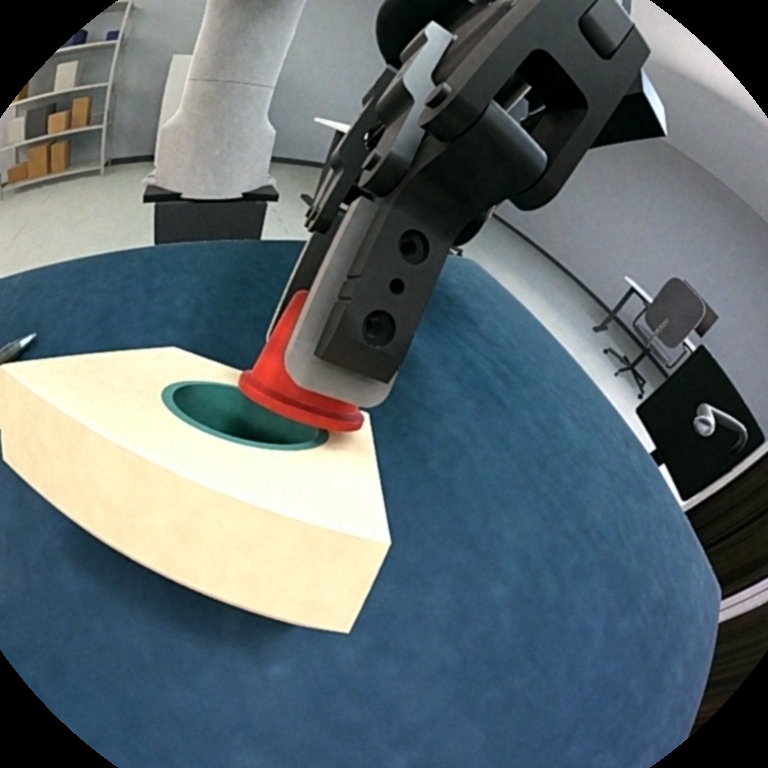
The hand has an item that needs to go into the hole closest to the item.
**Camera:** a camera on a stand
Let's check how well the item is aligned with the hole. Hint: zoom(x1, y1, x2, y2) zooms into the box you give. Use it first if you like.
zoom(90, 210, 510, 630)
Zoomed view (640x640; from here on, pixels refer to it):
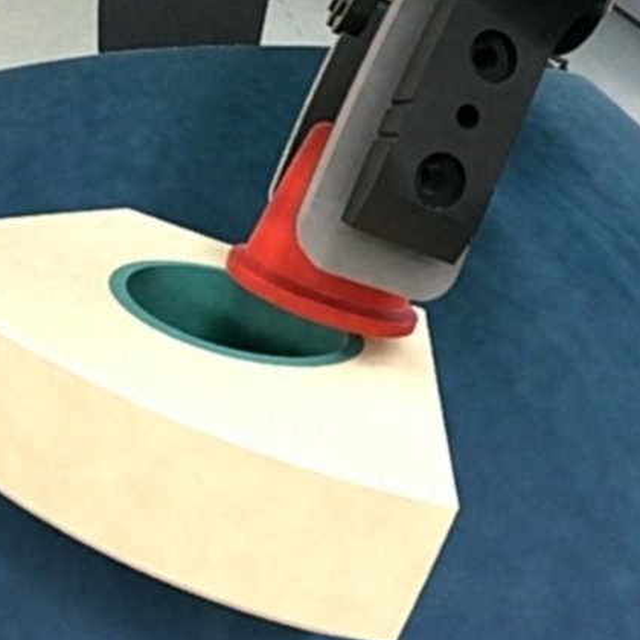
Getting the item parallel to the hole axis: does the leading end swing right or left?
Right
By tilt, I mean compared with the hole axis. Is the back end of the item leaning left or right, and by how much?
Right, 3°
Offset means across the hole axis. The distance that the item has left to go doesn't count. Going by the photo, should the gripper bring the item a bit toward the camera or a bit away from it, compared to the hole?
A bit toward the camera, 3 mm.
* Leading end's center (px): [320, 294]
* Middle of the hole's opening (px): [238, 304]
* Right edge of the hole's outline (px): [348, 335]
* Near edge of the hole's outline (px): [216, 345]
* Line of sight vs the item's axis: 77°
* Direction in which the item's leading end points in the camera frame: [-0.37, 0.93, 0.07]
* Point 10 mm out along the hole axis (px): [253, 245]
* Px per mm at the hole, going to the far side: 1.9
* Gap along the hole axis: 5 mm
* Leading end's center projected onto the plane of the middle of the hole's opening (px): [312, 320]
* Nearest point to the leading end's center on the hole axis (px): [245, 277]
